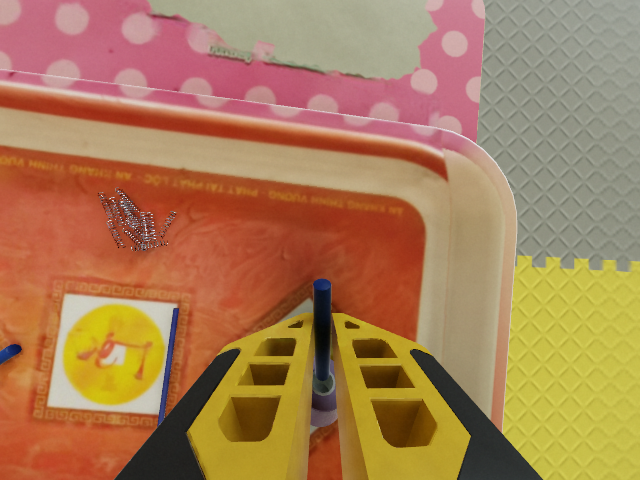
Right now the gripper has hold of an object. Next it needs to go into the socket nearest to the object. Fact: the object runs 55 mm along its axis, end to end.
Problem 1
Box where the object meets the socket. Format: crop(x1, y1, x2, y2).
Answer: crop(290, 300, 390, 400)
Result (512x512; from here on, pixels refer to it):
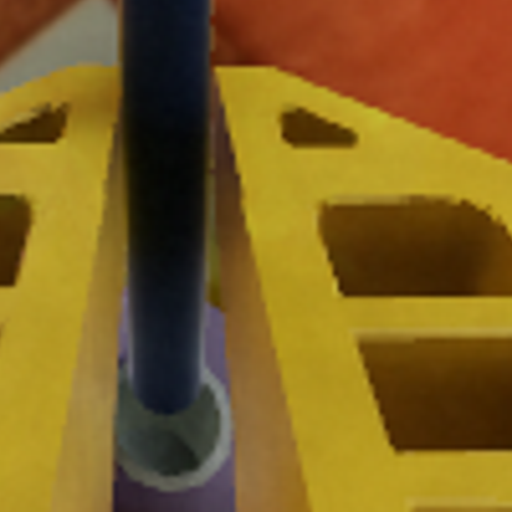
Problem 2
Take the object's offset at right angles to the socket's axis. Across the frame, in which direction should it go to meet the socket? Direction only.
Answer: right
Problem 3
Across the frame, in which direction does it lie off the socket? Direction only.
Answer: left
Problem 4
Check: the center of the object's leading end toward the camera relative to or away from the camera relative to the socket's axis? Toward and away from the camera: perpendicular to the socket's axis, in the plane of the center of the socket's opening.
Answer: away
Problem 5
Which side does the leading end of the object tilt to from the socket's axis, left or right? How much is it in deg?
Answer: right, 7°
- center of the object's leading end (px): (166, 379)
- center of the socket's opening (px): (167, 416)
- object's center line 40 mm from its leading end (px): (165, 69)
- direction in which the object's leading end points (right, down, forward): [0.01, 0.88, 0.48]
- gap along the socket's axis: 0.0016 m
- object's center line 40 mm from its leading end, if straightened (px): (234, 73)
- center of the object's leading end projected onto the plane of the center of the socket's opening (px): (164, 388)
